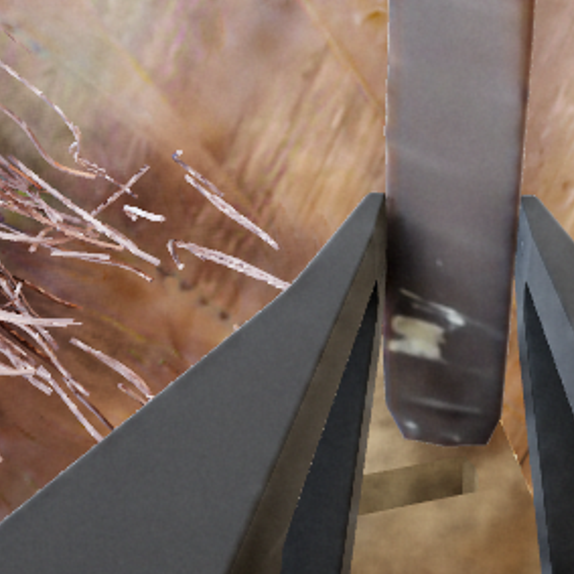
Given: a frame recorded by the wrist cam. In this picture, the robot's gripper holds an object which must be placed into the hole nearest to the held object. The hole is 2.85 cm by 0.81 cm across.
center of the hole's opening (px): (403, 486)
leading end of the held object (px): (438, 441)

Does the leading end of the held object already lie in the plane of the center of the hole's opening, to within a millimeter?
no
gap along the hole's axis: 3 mm
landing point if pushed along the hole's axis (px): (438, 453)
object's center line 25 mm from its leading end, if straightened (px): (443, 331)

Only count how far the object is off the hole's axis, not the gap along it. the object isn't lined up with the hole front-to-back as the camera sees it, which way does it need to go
forward, toward the camera

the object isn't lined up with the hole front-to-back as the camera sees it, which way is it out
back, away from the camera

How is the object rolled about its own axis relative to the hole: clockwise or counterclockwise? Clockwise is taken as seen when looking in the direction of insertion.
clockwise

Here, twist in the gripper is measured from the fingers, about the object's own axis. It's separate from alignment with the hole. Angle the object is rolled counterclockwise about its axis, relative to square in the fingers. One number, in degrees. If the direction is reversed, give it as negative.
-10

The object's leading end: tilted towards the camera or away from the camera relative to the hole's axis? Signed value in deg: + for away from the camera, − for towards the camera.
0
